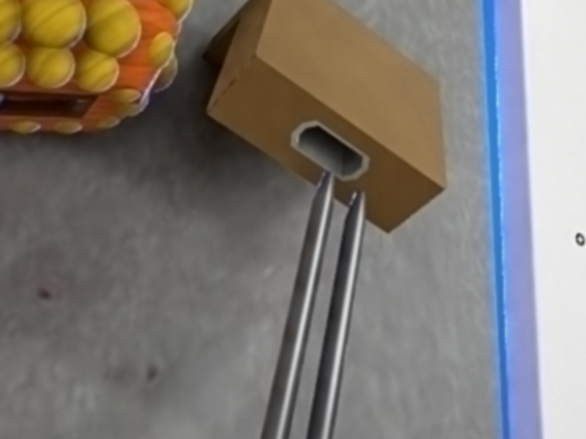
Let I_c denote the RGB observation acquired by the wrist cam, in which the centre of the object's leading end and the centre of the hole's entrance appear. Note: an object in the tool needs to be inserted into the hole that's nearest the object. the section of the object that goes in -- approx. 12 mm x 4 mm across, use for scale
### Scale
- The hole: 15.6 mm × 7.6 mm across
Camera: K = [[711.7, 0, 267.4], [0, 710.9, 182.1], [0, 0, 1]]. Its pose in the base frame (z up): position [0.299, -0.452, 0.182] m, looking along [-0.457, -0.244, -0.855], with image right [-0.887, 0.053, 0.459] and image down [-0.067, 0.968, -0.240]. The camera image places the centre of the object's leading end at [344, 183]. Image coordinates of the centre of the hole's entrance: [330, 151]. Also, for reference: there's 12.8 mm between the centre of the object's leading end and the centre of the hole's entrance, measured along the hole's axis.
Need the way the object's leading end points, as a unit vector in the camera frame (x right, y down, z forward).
[0.21, -0.74, 0.64]

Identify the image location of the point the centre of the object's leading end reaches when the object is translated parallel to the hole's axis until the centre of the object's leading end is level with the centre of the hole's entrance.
[348, 145]

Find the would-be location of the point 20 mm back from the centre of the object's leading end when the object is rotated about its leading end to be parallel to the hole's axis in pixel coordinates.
[338, 253]

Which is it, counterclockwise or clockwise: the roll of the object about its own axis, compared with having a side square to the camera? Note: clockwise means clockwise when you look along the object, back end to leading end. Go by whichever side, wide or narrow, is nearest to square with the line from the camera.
clockwise

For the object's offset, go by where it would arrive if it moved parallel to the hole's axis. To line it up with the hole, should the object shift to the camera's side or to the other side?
the other side

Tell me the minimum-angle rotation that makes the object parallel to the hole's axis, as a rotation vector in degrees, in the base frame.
[9, -4, -2]

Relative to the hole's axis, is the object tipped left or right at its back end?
left

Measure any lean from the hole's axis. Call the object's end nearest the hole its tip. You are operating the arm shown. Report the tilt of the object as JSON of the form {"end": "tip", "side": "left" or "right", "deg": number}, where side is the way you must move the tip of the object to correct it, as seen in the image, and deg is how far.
{"end": "tip", "side": "left", "deg": 4}

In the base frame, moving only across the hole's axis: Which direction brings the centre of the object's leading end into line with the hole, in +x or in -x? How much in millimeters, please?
+x, 3 mm

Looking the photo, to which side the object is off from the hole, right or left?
Right

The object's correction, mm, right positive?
-4 mm

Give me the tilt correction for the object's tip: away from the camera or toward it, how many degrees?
Away from the camera, 9°

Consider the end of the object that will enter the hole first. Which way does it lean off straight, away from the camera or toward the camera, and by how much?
Toward the camera, 9°

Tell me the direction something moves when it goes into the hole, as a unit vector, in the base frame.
[-0.43, -0.79, -0.43]

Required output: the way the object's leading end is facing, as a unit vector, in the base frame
[-0.42, -0.86, -0.27]
